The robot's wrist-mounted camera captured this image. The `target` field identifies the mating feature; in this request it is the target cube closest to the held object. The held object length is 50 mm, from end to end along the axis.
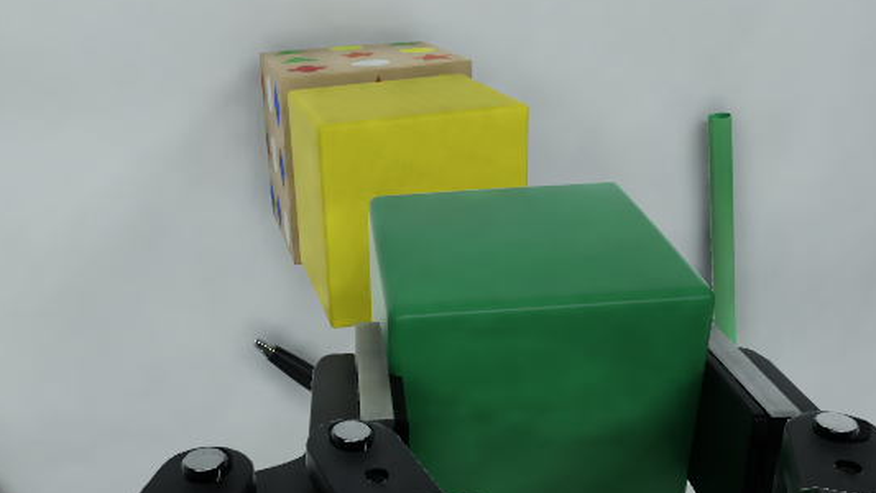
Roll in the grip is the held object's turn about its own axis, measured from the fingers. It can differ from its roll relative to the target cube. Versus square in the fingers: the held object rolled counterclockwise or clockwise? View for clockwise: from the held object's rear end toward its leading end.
counterclockwise
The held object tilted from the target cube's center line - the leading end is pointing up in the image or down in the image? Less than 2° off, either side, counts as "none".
up
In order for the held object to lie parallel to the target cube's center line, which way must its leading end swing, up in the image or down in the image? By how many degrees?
5.1° down
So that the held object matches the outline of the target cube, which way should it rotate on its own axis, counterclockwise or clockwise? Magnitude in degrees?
0.3° counterclockwise
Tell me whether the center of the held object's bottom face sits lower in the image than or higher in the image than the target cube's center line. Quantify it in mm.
7.0 mm lower
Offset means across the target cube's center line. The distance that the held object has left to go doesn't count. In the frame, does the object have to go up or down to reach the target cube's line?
It has to go up in the frame.
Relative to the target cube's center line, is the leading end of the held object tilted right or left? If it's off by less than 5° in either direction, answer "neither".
right
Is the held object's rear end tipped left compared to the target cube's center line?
yes
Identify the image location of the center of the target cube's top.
[428, 220]
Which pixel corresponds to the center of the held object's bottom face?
[489, 298]
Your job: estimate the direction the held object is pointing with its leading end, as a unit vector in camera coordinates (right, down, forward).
[-0.03, -0.46, 0.89]
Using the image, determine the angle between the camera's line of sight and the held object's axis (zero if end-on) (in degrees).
28.7
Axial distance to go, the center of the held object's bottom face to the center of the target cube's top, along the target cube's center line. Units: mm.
33.2 mm
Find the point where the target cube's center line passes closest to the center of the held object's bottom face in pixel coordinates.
[472, 267]
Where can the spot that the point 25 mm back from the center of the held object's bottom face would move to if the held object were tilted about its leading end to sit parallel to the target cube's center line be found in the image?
[535, 347]
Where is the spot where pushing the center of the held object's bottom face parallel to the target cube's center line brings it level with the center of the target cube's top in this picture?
[443, 248]
